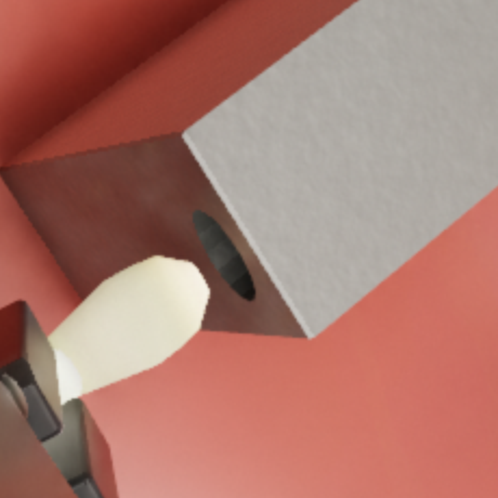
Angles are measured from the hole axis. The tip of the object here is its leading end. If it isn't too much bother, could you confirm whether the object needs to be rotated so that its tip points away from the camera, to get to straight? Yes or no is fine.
Yes
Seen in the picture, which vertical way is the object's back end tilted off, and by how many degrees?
Up, 5°
